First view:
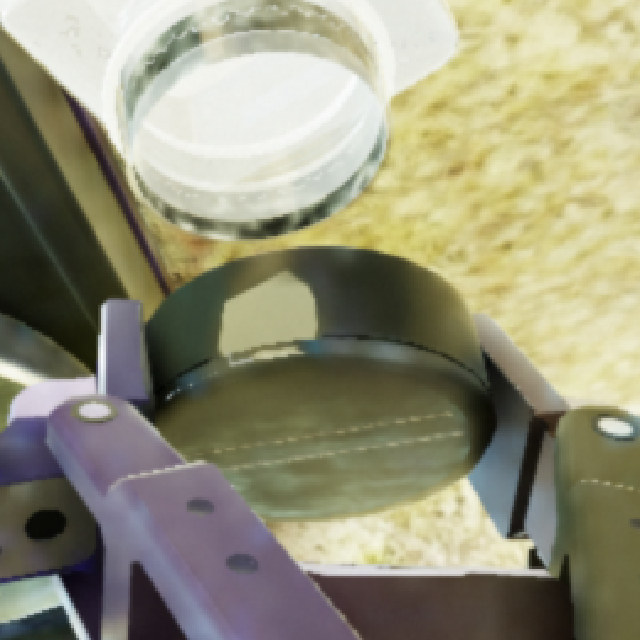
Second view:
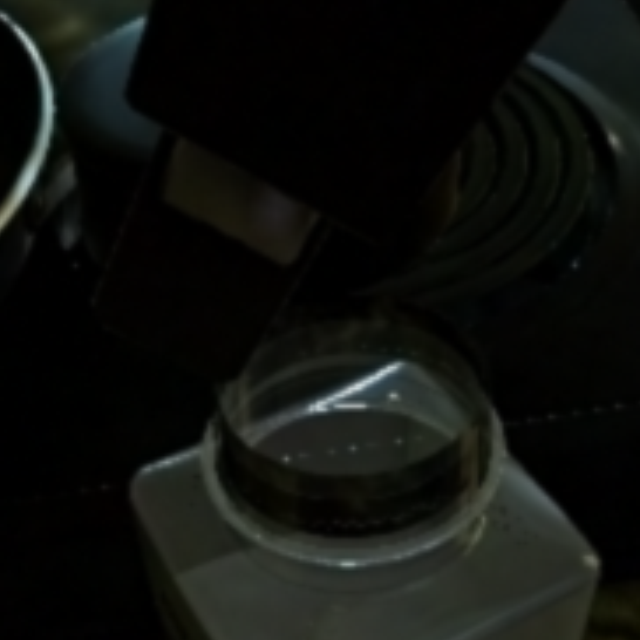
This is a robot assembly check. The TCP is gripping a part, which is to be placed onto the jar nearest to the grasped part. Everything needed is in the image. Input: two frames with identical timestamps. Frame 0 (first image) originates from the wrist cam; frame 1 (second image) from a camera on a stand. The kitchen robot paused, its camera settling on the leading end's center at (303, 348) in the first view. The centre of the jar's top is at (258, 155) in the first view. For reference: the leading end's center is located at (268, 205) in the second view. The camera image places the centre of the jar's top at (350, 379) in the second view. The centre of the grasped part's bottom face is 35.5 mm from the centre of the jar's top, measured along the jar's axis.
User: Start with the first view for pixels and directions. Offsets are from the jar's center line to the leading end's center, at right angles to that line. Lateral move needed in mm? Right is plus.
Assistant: -1.1 mm
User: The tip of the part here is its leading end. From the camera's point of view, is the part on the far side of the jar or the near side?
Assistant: The far side
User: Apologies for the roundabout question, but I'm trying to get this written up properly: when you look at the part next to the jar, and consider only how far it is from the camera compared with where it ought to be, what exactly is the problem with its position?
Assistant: It's too far from the camera
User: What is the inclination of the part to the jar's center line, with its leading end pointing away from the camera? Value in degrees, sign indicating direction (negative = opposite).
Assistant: -1
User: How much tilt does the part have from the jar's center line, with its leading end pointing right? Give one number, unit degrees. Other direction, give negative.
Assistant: 4
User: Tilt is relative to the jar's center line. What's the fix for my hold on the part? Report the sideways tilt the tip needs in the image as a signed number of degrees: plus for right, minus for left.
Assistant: -4°
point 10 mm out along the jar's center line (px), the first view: (266, 195)
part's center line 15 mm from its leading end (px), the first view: (311, 428)
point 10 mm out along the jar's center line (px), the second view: (348, 332)
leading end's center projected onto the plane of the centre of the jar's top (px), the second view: (284, 390)
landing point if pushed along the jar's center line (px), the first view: (273, 196)
